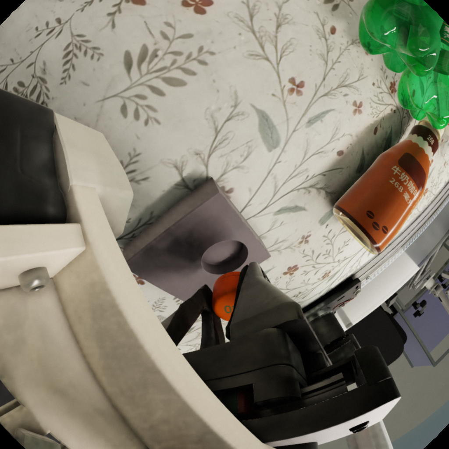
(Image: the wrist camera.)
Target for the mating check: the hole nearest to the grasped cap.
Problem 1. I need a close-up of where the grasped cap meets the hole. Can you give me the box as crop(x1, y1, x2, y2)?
crop(190, 230, 300, 340)
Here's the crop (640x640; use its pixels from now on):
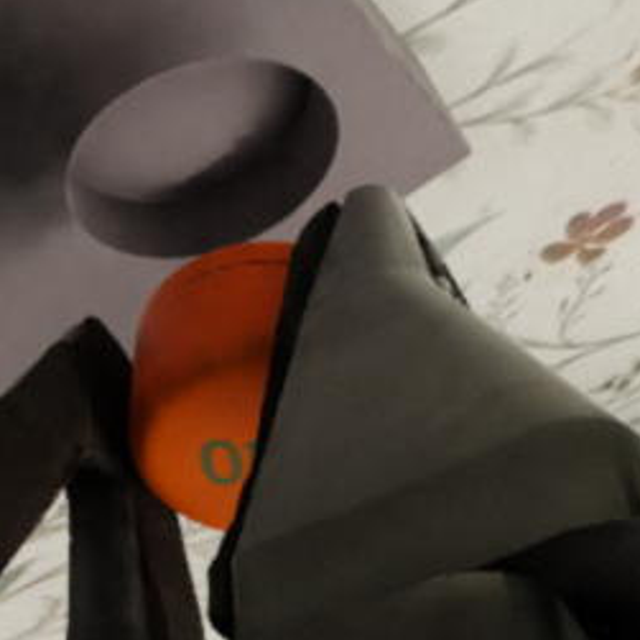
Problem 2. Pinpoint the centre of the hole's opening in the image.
(204, 165)
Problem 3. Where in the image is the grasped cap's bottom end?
(268, 345)
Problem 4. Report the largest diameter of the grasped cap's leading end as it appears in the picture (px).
263
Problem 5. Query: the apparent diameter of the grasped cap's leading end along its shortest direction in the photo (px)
198
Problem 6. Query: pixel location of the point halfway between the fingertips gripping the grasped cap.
(237, 309)
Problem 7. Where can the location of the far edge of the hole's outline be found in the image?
(234, 246)
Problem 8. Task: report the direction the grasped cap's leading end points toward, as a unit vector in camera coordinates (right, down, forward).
[0.03, -0.39, 0.92]
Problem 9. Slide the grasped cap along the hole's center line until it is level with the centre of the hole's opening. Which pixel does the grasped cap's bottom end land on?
(206, 176)
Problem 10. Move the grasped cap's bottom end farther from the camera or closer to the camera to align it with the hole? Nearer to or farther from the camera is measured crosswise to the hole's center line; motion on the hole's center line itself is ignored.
closer
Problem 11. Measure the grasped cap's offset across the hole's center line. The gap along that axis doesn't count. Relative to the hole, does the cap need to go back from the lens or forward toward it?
Forward toward the lens, 2.1 mm.
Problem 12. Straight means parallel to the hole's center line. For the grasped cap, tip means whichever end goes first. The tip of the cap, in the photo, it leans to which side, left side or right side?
right
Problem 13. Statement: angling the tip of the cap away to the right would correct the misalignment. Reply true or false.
false
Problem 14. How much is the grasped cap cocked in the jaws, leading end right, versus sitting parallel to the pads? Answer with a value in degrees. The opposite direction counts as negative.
-0.1
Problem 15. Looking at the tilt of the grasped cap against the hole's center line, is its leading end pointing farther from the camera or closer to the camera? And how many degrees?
18.7° farther
